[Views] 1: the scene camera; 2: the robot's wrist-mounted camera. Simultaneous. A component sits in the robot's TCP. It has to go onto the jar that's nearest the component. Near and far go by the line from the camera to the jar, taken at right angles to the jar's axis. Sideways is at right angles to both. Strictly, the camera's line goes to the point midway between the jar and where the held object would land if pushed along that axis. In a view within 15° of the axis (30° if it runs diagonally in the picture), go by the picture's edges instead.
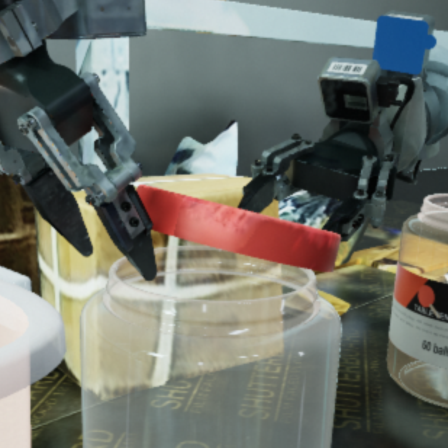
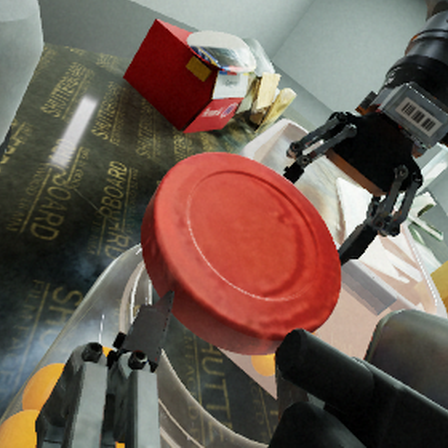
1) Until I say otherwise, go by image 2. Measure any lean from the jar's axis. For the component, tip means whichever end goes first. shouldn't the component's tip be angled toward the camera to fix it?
yes

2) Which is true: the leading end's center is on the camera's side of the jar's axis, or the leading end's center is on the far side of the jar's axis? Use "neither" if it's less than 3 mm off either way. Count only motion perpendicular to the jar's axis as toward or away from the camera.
far side

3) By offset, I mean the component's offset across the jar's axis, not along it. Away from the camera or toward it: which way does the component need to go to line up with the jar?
toward

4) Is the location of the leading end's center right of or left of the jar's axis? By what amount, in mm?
left, 33.1 mm

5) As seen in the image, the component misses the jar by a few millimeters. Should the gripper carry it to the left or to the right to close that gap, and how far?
To the right, 33.1 mm

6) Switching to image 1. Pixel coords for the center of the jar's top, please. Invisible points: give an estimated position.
[213, 270]

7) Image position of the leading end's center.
[231, 245]

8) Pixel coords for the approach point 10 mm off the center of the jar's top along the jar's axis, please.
[213, 255]

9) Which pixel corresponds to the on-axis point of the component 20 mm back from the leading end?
[239, 213]

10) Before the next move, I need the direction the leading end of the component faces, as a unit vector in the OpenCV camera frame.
[-0.24, 0.96, 0.12]

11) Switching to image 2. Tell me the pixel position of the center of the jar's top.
[246, 317]

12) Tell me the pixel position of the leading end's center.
[239, 246]

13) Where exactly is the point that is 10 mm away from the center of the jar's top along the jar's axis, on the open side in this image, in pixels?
[255, 308]

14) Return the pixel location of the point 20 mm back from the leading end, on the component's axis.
[254, 229]

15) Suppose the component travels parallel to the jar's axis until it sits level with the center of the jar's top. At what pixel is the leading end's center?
[217, 270]

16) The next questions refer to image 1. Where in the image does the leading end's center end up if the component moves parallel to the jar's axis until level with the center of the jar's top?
[229, 285]

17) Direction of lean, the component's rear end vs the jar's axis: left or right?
right

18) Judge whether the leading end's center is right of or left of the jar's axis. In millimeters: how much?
right, 10.9 mm

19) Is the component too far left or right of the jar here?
right
